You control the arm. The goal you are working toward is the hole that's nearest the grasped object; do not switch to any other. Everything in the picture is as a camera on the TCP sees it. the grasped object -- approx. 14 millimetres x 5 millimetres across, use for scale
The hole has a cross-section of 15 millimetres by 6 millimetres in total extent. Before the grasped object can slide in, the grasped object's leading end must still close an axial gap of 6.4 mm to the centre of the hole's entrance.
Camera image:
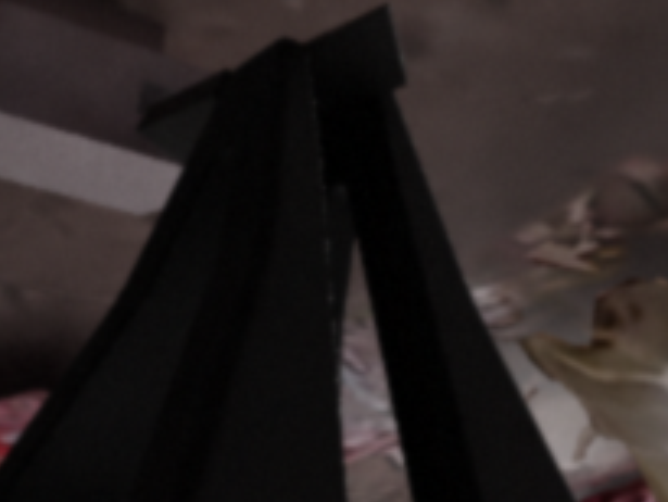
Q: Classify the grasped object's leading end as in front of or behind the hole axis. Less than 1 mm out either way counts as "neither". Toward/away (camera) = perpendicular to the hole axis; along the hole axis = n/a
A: In front

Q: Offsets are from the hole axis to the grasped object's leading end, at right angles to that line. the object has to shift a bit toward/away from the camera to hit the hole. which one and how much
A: away, 7 mm

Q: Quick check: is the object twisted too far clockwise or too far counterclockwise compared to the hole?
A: clockwise

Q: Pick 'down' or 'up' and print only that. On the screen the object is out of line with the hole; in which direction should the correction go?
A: up

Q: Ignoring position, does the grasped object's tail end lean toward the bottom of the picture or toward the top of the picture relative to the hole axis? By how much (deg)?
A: 0.8 degrees up

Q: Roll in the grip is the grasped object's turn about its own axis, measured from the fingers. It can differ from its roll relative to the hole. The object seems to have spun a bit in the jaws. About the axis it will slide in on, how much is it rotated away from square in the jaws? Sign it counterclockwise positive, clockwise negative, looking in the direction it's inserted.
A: -15.1°

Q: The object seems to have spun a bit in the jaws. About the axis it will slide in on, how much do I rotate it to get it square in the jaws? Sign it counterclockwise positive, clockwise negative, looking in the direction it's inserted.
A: 15.1°
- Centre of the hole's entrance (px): x=177, y=108
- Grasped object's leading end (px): x=172, y=142
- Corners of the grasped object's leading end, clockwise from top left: x=146, y=107, x=211, y=151, x=198, y=177, x=131, y=132
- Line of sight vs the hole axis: 27.7 degrees
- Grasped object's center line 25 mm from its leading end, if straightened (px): x=244, y=114
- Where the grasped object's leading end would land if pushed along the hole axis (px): x=156, y=148
